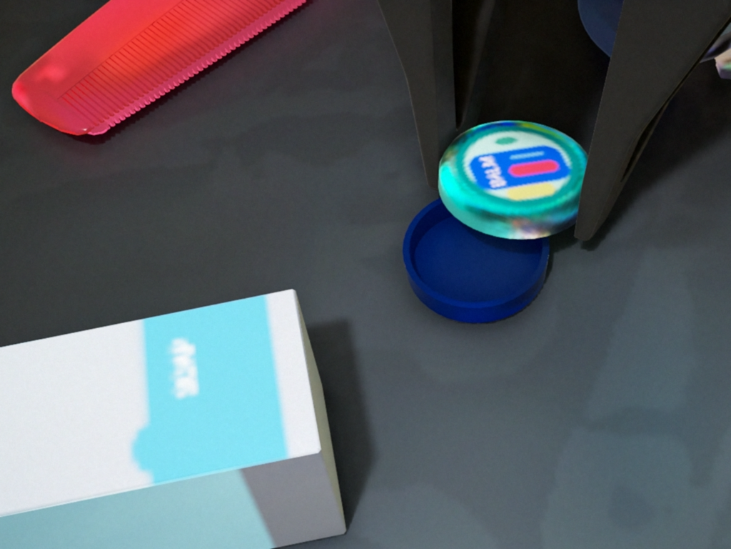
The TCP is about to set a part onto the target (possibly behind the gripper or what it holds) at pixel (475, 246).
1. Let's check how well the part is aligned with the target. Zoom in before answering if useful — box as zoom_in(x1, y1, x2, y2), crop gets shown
zoom_in(300, 0, 720, 420)
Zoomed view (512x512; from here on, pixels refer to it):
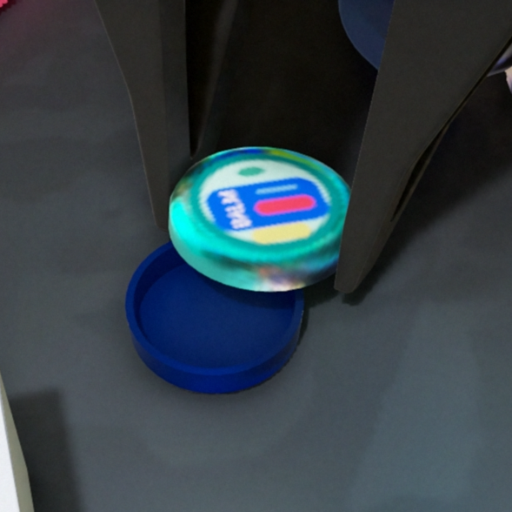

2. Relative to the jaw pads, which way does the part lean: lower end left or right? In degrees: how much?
0°

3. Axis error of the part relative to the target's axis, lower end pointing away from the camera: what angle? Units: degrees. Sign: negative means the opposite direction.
-10

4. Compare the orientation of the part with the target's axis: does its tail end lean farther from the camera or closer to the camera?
Farther

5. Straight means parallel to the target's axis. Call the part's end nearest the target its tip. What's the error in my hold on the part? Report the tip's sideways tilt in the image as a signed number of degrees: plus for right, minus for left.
-5°

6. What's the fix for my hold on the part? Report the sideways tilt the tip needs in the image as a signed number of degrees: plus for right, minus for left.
5°

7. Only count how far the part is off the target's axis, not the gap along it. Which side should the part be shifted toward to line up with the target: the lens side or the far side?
the lens side

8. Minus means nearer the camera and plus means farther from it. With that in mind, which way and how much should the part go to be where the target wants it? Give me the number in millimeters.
-12.2 mm
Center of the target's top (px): [213, 300]
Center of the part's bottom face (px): [261, 226]
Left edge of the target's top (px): [124, 301]
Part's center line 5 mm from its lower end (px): [264, 207]
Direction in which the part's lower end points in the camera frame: [0.01, 0.70, 0.71]
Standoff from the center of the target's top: 7.2 mm
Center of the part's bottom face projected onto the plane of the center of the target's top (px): [261, 249]
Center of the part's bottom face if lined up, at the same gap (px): [212, 277]
